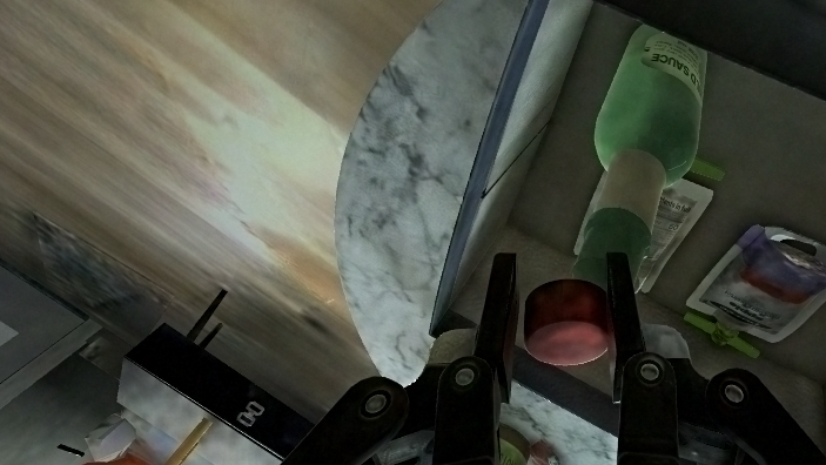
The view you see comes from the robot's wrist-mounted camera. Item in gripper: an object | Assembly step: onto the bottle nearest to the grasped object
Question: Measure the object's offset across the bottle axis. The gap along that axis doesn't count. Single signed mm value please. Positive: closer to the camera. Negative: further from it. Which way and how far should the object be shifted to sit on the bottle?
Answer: 2
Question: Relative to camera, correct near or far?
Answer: Near
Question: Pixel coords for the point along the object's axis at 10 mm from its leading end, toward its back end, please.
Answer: [568, 333]
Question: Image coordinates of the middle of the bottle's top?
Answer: [602, 281]
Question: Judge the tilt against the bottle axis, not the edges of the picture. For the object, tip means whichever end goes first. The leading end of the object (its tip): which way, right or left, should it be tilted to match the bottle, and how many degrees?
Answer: Right, 21°
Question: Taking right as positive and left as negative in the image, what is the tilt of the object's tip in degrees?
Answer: -21°
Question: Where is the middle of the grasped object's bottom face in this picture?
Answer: [567, 304]
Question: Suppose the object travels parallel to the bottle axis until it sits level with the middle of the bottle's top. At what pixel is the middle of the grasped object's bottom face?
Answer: [579, 276]
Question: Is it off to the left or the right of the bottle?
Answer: left
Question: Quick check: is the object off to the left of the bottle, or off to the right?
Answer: It's off to the left.
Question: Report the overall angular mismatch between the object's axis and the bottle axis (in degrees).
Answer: 21 deg
